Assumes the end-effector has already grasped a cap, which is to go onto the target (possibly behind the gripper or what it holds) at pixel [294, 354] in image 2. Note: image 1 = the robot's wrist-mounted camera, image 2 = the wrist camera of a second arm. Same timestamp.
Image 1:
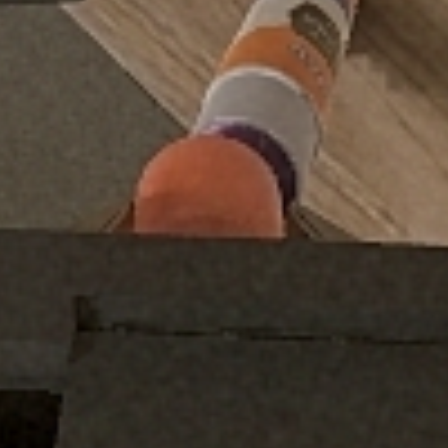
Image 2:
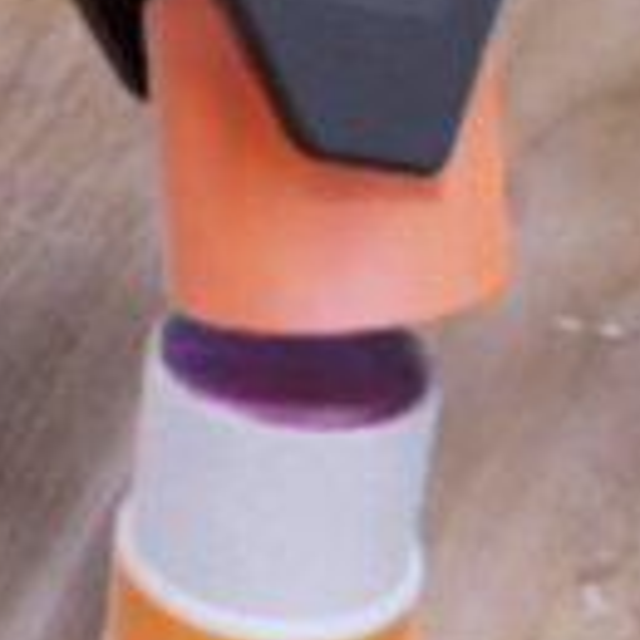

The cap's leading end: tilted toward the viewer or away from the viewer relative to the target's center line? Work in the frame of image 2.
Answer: Toward
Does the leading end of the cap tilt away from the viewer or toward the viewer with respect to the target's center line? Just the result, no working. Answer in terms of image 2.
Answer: Toward
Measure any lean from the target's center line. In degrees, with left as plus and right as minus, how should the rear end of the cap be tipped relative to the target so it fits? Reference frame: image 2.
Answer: -12°
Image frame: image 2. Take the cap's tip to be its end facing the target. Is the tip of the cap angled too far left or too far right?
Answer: Too far right
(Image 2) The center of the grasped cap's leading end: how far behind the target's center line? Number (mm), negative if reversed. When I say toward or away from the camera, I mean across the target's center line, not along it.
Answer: -3.2
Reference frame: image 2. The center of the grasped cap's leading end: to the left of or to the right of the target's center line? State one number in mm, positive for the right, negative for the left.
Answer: 2.4
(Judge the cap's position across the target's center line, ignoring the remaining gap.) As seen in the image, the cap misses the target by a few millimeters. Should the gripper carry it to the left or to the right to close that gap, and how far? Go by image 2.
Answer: To the left, 2.4 mm
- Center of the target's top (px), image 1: [239, 177]
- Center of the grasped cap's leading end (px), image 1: [208, 203]
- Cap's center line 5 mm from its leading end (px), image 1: [208, 219]
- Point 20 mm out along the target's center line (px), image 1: [213, 245]
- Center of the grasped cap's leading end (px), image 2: [334, 281]
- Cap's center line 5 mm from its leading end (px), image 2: [330, 221]
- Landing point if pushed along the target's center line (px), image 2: [320, 377]
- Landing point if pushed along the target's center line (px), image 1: [220, 174]
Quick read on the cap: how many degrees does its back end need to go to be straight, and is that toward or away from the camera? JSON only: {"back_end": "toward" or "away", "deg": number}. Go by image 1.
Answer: {"back_end": "away", "deg": 9}
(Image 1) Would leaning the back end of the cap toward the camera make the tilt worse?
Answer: Yes
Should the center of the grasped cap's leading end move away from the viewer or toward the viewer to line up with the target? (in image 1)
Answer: Toward
